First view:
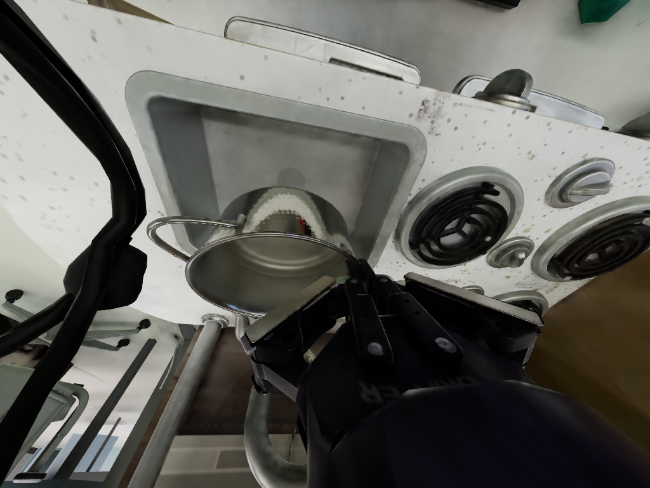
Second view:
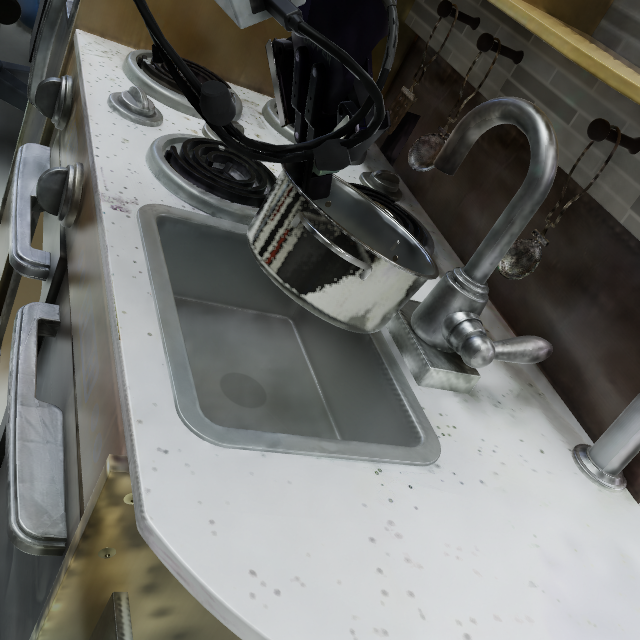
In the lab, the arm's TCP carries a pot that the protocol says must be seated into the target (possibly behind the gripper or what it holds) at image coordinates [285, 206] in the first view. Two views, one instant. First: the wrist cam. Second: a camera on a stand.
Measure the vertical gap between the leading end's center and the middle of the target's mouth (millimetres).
31.2 mm

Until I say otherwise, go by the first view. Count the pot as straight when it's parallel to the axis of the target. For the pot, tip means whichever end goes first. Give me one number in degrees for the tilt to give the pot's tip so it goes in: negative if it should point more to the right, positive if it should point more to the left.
-5.0°

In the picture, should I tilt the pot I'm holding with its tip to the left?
No

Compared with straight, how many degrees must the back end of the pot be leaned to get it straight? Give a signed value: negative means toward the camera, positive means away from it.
-10.8°

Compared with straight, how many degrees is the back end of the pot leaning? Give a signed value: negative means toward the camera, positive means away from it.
+10.8°

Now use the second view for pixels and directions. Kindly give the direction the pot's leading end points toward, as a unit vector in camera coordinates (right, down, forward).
[-0.57, 0.74, 0.34]

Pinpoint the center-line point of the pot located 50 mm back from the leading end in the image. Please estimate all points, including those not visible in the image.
(352, 228)

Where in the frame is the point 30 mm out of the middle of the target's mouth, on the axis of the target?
(298, 287)

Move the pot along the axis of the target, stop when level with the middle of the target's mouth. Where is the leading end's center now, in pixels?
(292, 317)

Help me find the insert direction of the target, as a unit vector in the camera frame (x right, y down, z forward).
[-0.43, 0.76, 0.49]

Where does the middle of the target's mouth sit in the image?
(280, 320)

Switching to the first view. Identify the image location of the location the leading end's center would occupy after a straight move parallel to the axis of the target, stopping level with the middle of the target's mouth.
(290, 217)

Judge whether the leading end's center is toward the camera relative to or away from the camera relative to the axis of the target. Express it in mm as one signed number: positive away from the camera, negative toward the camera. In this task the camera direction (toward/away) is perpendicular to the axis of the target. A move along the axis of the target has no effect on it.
10.7

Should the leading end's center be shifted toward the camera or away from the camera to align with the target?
Toward

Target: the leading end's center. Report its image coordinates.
(287, 233)

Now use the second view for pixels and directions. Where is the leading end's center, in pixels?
(311, 284)

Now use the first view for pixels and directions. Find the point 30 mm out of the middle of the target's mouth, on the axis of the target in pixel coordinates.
(281, 221)
